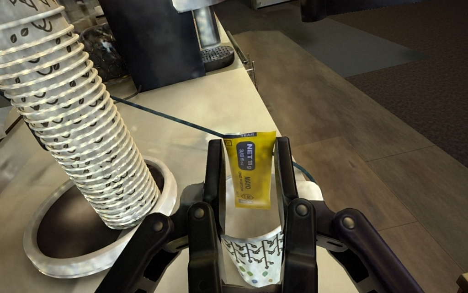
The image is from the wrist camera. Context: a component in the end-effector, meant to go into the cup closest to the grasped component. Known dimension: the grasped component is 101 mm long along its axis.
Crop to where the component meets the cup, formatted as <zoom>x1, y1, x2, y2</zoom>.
<zoom>160, 53, 400, 293</zoom>
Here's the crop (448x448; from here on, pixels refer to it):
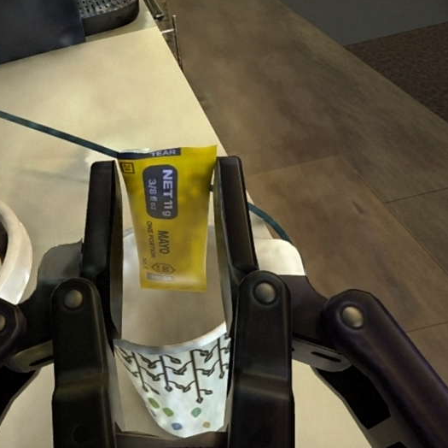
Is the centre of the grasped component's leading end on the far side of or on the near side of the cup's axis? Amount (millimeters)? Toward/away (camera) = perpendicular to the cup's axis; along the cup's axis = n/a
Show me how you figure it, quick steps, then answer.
Bottom at (173, 289), cup at (165, 275)
Gap along the axis ≈ 18.2 mm
Pushed straight in, it lands at (178, 315)
Its miss has a component of 41.6 px to the near side
Scale that way ≈ 1.6 px/mm
Offset = 41.6 / 1.6 = 26.0 mm
Answer: 26.0 mm to the near side
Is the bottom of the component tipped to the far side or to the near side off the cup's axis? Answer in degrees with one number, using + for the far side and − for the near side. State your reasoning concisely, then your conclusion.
If it were straight, the component would be seen about 41° from end-on
It's seen about 24° from end-on
Its top leans 41 - 24 = 17° to the near side, so its bottom points to the far side
Answer: 17
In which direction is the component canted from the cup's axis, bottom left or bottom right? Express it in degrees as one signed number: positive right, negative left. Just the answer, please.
-4
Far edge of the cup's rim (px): (154, 223)
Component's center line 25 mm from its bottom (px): (172, 264)
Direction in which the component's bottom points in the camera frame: [0.08, 0.60, 0.80]
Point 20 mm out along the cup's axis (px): (159, 248)
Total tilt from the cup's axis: 18°
